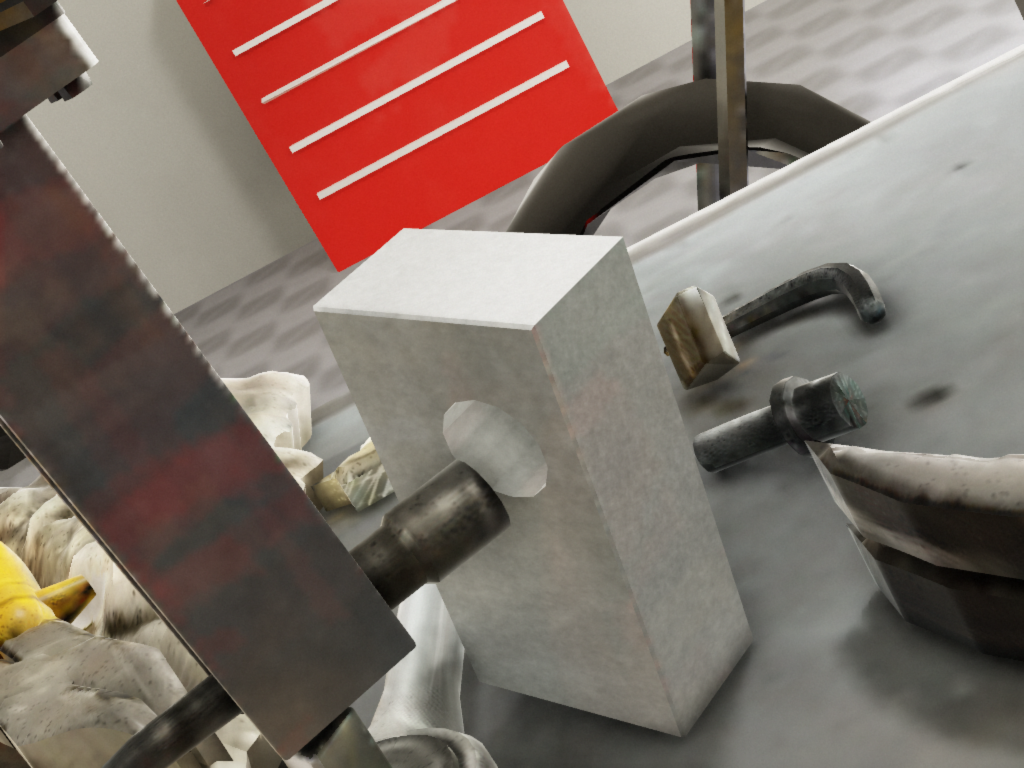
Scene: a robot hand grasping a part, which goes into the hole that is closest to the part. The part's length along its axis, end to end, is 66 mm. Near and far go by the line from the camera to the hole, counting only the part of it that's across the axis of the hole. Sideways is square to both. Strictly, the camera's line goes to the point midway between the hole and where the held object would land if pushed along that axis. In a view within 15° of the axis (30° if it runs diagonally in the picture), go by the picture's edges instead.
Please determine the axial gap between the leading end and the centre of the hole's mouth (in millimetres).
5.1

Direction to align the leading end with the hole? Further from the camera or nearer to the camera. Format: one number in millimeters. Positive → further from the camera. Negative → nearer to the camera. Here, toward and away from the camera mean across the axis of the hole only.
-3.2

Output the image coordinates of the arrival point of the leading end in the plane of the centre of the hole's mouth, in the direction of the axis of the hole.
x=501, y=472

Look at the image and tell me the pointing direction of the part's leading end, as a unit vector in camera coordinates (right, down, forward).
[0.76, -0.57, 0.32]

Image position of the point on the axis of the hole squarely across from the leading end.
x=474, y=470

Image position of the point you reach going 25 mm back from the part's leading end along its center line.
x=348, y=597

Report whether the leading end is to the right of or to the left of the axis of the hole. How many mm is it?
3.1 mm right

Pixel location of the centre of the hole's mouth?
x=494, y=449

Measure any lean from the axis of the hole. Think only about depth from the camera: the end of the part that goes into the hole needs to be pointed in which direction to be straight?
Away from the camera

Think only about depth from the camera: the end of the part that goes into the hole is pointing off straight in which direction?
Toward the camera

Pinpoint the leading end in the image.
x=481, y=494
